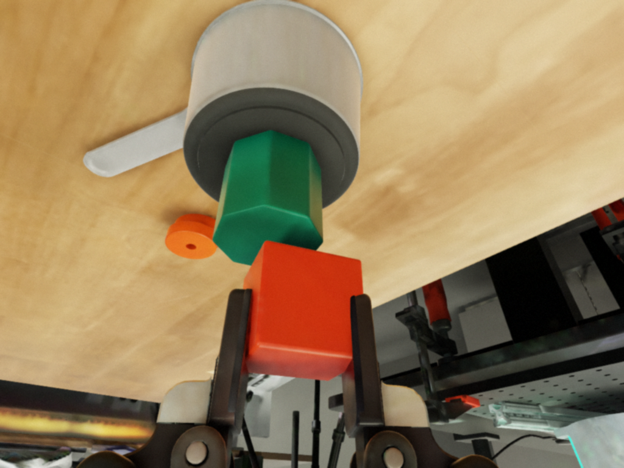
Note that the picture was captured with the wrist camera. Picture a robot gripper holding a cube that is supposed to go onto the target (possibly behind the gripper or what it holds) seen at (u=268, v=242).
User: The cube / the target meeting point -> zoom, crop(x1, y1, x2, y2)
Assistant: crop(90, 128, 430, 468)
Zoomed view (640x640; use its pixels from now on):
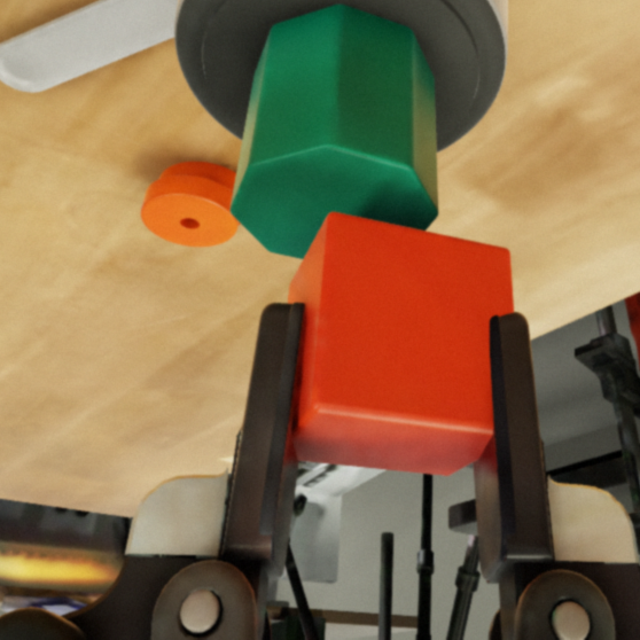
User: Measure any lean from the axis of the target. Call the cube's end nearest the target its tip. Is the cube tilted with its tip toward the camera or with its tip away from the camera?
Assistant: It's tilted 2.4° with its tip toward the camera.
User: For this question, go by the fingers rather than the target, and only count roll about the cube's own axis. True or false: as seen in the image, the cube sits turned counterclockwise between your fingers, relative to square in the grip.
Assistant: False
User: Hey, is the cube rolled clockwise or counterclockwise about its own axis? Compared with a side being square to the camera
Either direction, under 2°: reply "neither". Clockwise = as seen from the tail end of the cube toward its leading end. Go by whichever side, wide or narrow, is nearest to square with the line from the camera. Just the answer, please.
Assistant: clockwise
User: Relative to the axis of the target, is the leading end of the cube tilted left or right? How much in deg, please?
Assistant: 0.6° right
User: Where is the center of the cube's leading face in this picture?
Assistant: (396, 264)
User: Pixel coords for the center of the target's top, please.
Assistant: (335, 215)
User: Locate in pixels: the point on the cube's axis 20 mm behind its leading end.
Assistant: (393, 370)
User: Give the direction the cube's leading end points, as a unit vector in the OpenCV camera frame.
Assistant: [0.01, -0.83, 0.56]
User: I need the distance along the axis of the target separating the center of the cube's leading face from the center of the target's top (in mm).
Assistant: 10.8
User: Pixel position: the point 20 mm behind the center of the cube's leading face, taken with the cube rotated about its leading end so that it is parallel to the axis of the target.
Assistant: (394, 368)
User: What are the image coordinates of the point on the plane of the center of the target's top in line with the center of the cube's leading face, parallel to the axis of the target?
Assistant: (396, 216)
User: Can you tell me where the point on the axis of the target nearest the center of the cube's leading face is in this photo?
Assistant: (331, 263)
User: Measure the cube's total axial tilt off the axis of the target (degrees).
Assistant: 2.5
